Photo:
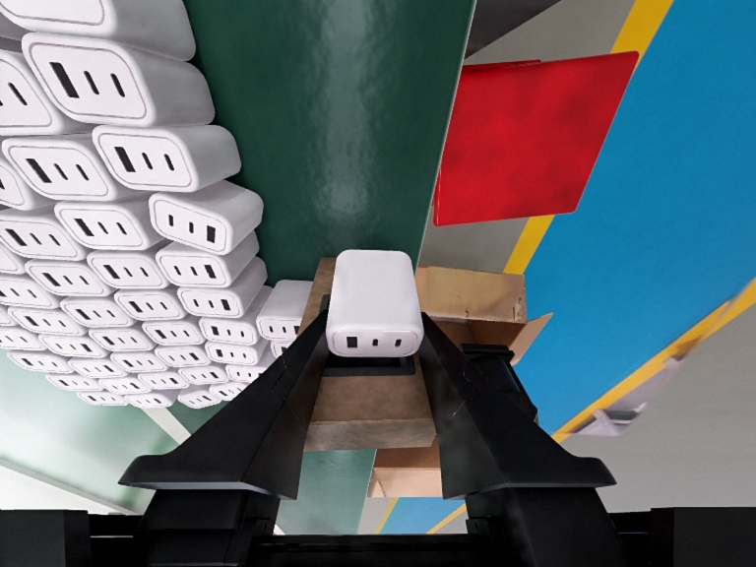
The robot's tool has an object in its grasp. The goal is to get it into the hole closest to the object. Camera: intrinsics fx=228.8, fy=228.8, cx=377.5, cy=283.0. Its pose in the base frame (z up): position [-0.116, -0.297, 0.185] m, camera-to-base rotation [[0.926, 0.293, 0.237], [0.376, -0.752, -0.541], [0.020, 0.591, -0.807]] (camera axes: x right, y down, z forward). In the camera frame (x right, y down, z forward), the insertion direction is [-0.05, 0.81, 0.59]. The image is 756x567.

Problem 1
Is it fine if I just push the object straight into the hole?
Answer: Not yet. Tilt the object's tail end 11° to the far side, pivoting on its leading end. Move the object 6.5 mm left. Then guide it straight in.

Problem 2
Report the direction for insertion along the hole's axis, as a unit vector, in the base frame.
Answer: [0.33, -0.94, 0.00]

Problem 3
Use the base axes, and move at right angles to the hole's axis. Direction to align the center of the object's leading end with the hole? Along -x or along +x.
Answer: -x

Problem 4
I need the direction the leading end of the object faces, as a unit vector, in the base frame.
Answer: [0.32, -0.93, -0.19]

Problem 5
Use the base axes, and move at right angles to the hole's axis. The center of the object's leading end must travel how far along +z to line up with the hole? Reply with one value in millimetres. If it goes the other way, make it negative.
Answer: -0.5

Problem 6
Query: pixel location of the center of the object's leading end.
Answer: (373, 316)

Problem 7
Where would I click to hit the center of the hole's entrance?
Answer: (361, 327)

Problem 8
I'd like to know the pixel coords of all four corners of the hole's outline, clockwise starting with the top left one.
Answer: (328, 298), (395, 298), (407, 366), (314, 368)

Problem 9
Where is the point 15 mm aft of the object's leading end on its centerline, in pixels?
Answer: (374, 300)

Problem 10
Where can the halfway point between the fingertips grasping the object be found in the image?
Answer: (376, 314)

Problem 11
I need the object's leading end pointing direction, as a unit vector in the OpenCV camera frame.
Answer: [-0.06, 0.68, 0.73]

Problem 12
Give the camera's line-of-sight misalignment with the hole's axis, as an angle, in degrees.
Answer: 43°

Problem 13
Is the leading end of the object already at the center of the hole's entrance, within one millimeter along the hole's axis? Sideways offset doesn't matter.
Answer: no

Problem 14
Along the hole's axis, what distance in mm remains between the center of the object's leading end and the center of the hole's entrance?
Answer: 10.4 mm

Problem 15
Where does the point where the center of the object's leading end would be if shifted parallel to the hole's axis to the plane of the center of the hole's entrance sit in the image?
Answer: (372, 328)

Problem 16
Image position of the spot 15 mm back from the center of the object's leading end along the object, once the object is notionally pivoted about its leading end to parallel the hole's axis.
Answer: (373, 296)

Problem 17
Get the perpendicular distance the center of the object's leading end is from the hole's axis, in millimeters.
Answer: 6.5 mm
